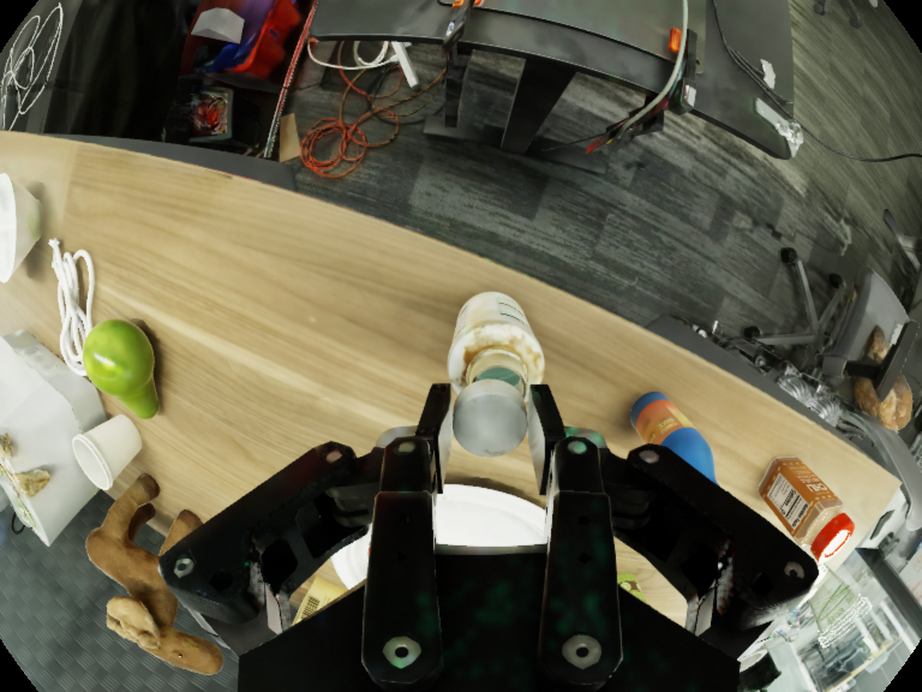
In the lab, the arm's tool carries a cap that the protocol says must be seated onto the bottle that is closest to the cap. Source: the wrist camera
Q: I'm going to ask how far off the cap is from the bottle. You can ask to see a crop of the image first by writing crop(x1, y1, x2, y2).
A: crop(410, 310, 560, 460)
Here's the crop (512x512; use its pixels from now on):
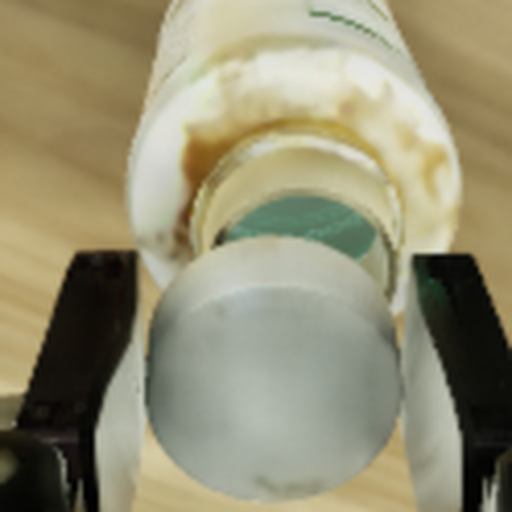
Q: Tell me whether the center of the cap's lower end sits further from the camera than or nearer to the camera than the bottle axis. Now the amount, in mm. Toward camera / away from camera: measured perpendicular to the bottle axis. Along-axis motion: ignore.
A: further, 6 mm
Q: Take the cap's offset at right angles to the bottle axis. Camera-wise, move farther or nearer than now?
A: Nearer
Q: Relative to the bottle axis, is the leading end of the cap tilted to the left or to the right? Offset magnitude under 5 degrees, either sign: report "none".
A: none
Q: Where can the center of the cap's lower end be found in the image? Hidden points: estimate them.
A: x=272, y=347
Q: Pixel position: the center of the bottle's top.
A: x=302, y=275
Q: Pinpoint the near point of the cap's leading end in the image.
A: x=265, y=233
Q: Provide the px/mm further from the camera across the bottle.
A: 8.1
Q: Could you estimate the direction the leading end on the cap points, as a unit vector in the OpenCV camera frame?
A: [0.05, -0.32, 0.94]
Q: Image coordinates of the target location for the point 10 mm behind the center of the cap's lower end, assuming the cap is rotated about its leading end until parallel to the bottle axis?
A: x=273, y=394
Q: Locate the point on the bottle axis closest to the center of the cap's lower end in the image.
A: x=304, y=295
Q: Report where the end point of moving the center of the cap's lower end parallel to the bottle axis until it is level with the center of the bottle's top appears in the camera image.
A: x=271, y=325
